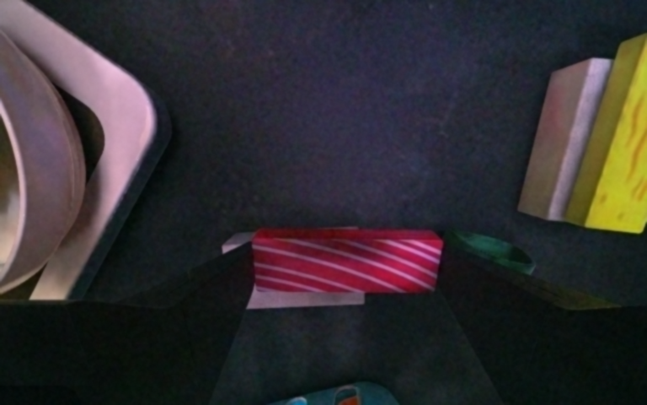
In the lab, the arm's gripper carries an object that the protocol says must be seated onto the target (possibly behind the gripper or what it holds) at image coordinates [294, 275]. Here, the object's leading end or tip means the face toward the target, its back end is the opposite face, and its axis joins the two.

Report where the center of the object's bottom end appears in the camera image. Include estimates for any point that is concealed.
(344, 254)
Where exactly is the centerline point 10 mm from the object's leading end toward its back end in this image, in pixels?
(346, 266)
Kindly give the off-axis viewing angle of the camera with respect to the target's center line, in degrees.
29°
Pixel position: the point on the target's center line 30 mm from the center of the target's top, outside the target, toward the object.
(283, 313)
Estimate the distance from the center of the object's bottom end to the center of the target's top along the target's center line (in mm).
12.1 mm
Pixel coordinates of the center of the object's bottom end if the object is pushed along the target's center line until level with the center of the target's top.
(343, 244)
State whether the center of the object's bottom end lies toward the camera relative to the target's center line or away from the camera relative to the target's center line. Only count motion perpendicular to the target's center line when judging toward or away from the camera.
toward
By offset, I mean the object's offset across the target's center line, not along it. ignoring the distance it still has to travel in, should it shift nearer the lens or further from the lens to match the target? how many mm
further from the lens, 19.5 mm
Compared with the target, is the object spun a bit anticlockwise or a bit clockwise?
clockwise
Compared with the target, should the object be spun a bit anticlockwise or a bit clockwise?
anticlockwise
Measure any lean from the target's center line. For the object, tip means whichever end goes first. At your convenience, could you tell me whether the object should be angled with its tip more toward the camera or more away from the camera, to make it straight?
Away
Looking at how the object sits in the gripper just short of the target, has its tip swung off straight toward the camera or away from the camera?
Its tip has swung 6° toward the camera.
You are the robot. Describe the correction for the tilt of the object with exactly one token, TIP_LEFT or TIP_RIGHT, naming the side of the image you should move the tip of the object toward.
TIP_RIGHT
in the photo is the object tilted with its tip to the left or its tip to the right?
left
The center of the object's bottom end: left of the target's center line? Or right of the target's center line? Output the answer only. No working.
right
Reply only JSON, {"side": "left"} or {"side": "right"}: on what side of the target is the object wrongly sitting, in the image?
{"side": "right"}
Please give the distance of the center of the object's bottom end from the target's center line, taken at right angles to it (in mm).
29.9 mm
